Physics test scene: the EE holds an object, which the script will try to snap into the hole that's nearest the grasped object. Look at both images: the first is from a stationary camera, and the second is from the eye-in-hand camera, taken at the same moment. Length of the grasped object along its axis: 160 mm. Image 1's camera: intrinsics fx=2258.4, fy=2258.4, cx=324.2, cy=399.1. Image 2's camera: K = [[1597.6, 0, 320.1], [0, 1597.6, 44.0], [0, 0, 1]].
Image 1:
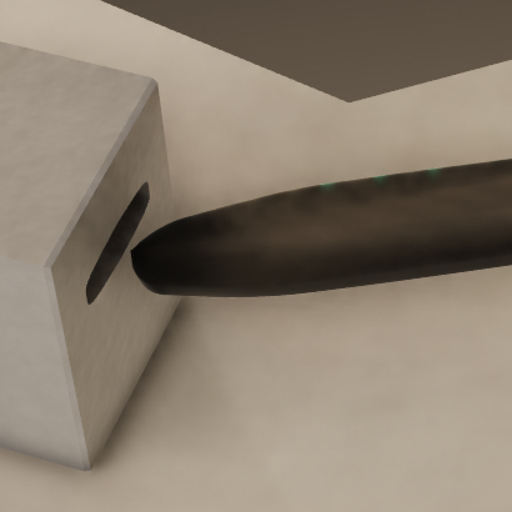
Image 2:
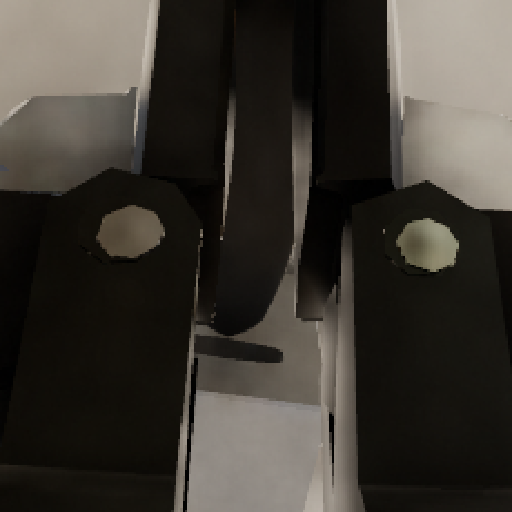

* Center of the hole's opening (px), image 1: (118, 242)
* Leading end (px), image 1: (136, 261)
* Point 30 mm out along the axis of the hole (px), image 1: (425, 321)
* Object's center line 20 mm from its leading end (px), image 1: (327, 234)
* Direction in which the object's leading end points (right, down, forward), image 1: [-0.89, 0.09, 0.45]
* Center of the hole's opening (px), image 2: (225, 348)
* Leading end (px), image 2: (228, 328)
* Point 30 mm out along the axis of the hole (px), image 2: (273, 131)
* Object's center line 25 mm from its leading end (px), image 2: (242, 200)
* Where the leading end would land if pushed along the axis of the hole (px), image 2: (226, 339)
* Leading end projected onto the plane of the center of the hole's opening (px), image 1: (120, 257)
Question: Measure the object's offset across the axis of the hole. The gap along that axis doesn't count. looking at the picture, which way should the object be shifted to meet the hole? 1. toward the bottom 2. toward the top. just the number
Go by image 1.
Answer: 2
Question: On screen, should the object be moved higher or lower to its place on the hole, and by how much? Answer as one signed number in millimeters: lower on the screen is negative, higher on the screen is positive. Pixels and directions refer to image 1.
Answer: +1.3 mm
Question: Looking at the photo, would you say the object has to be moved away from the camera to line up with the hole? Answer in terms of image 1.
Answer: No
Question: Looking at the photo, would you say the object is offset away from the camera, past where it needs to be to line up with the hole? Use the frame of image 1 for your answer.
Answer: Yes
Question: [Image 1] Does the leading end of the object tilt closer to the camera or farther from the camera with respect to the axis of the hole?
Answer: Farther
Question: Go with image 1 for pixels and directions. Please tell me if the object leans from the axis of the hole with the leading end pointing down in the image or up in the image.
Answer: Down
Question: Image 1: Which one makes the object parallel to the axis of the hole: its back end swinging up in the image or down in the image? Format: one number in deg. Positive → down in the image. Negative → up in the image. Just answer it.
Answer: 19
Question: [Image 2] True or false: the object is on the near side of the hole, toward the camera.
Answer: False
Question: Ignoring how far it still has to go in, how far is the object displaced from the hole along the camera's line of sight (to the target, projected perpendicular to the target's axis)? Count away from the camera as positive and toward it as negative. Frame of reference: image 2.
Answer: +1.9 mm
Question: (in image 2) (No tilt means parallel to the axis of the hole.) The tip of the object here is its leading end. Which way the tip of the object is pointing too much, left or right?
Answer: It points too much to the right.
